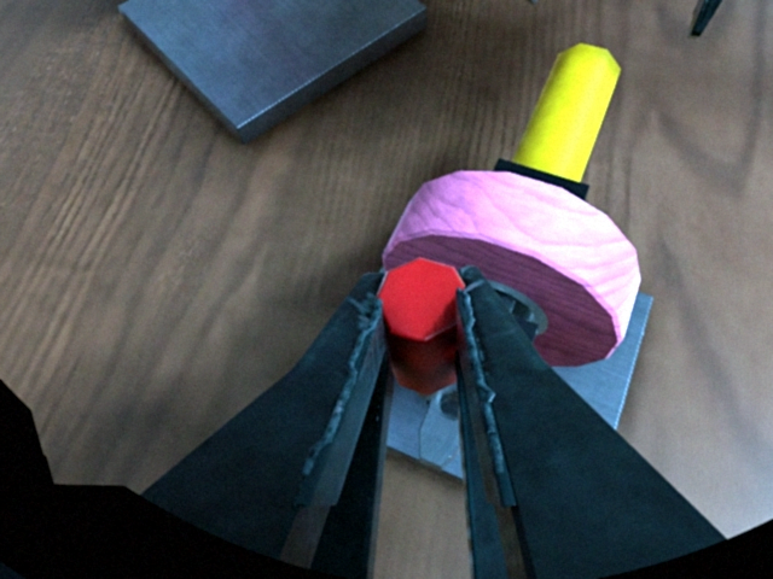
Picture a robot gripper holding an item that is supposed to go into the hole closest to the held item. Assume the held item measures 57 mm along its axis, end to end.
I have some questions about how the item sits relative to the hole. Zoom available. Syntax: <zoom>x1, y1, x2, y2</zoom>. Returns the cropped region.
<zoom>370, 320, 500, 450</zoom>
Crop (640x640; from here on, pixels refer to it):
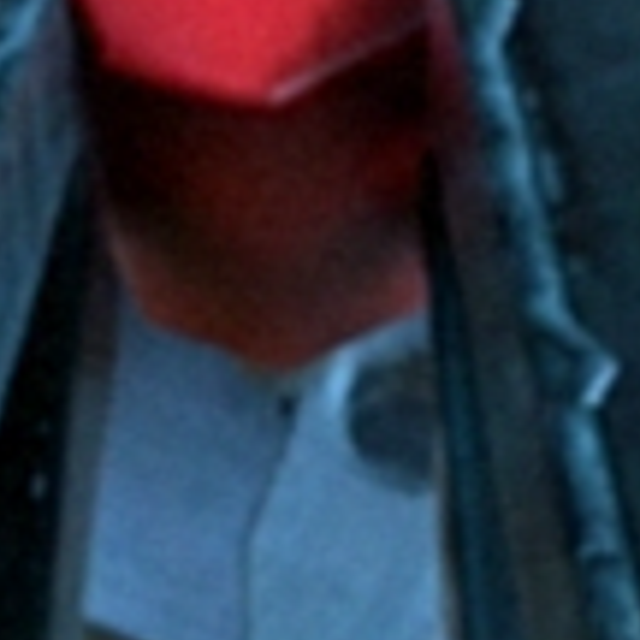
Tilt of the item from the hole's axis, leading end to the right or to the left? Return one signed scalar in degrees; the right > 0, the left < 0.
+1.1
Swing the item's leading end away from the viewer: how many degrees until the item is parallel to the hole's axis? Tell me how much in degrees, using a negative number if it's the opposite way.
-0.4
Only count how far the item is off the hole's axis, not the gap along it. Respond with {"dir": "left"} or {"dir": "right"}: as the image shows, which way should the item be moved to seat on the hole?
{"dir": "right"}
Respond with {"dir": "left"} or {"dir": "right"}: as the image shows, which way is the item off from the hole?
{"dir": "left"}
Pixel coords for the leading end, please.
(289, 374)
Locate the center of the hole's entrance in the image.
(409, 407)
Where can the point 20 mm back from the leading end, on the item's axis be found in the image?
(280, 247)
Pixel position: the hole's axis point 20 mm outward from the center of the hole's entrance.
(426, 288)
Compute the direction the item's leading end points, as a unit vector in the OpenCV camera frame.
[0.08, 0.45, 0.89]
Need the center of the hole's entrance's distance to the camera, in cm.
15.6 cm
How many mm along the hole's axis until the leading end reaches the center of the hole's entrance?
6 mm
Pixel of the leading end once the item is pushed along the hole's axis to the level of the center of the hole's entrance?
(289, 409)
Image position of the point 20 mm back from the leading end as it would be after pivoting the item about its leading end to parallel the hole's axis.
(289, 245)
